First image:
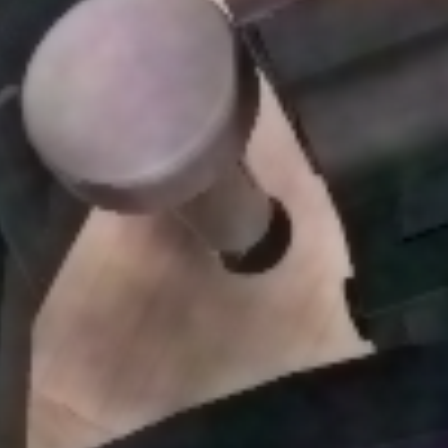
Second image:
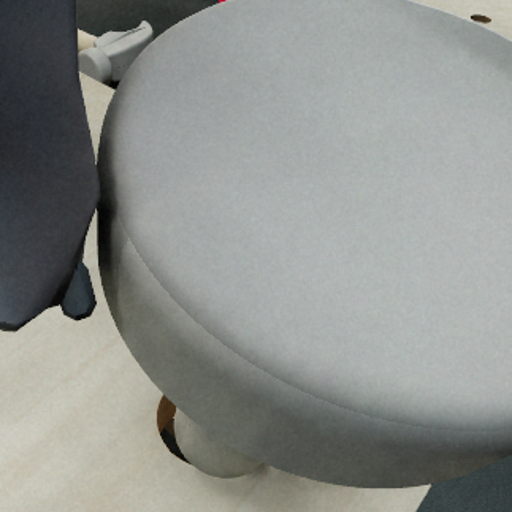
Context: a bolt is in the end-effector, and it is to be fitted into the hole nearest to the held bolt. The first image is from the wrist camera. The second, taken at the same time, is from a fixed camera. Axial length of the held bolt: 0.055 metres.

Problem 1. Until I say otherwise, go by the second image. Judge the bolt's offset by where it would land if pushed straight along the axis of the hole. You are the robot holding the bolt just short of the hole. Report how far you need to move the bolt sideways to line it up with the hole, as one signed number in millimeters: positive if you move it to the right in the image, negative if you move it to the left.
-2.3 mm
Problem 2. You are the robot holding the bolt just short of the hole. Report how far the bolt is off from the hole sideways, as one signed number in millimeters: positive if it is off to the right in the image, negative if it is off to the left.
+2.3 mm
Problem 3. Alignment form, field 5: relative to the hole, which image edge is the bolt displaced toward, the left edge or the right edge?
Right edge
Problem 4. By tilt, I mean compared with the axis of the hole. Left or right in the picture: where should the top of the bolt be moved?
Left
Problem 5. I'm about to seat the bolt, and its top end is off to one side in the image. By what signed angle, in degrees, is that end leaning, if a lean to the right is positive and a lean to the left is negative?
6°
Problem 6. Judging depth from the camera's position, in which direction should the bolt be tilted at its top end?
Away from the camera's position
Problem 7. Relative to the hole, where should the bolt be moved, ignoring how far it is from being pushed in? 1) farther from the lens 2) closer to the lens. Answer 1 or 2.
1
